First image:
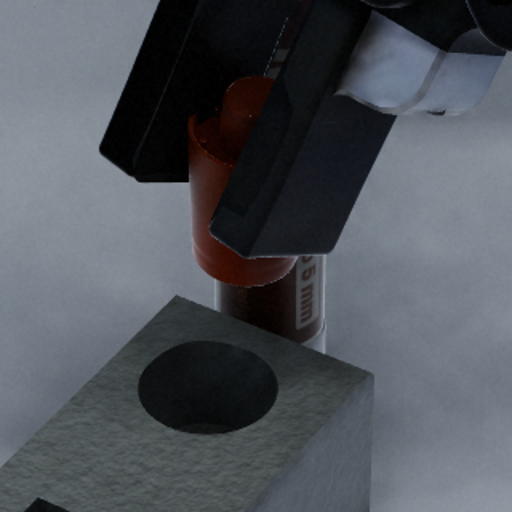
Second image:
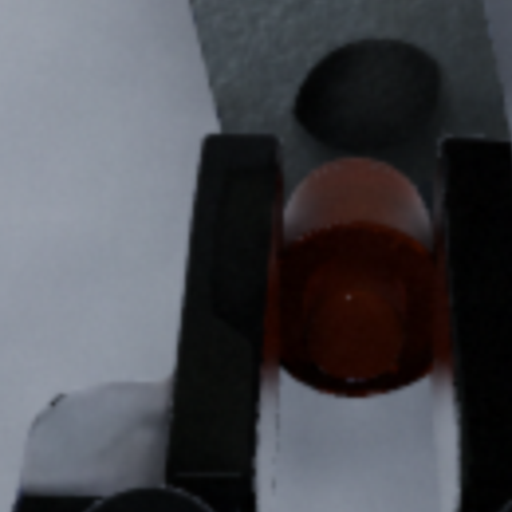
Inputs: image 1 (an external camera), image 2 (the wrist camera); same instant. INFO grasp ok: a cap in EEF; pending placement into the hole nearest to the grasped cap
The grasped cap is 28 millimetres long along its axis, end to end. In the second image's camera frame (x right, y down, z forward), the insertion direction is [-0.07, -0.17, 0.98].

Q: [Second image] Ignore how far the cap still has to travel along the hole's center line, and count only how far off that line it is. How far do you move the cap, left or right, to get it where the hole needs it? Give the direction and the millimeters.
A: 5.8 mm right
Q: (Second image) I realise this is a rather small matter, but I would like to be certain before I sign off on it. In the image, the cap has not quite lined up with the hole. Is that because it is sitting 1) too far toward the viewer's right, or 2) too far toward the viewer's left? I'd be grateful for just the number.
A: 2
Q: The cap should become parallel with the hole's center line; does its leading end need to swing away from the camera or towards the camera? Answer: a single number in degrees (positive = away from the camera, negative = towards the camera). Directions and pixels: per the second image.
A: -2
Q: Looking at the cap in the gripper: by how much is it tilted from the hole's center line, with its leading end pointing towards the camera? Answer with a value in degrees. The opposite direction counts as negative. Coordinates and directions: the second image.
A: -2
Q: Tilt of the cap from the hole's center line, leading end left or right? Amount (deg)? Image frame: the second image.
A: Right, 5°
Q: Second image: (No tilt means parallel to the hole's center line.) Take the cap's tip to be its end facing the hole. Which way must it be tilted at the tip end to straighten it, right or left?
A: left
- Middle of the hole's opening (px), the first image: (207, 386)
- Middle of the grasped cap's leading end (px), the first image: (244, 251)
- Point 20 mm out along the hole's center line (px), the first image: (205, 280)
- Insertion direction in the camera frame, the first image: [0.02, 0.72, 0.69]
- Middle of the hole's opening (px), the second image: (378, 120)
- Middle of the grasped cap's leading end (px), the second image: (355, 222)
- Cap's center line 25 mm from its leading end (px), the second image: (355, 322)
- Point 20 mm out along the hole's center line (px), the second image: (398, 176)
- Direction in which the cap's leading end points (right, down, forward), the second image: [0.02, -0.16, 0.99]
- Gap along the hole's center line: 26.8 mm
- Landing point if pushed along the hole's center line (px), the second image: (335, 140)
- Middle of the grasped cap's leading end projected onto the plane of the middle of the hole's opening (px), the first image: (245, 395)
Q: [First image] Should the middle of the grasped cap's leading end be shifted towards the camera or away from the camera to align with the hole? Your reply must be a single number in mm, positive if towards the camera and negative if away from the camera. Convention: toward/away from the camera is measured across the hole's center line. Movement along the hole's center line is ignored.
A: -2.0
